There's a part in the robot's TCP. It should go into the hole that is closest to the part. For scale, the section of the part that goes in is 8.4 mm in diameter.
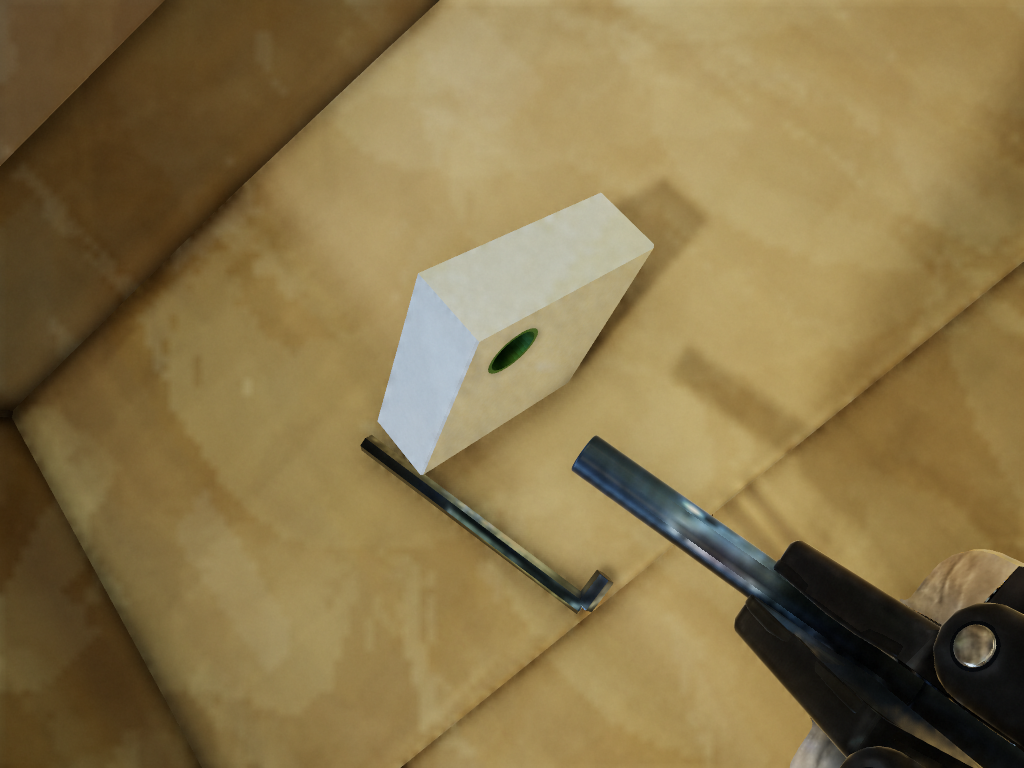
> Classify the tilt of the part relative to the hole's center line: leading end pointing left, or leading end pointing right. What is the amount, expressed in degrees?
left, 13°
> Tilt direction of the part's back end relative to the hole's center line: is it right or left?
right
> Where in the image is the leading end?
(583, 452)
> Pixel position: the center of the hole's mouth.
(513, 351)
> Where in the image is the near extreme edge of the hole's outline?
(507, 344)
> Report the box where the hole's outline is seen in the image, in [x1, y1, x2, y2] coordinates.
[491, 331, 534, 370]
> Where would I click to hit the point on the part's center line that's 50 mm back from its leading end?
(816, 618)
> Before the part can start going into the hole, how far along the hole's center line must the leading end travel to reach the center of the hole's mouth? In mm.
24.5 mm
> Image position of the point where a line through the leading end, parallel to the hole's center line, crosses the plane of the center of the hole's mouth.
(501, 360)
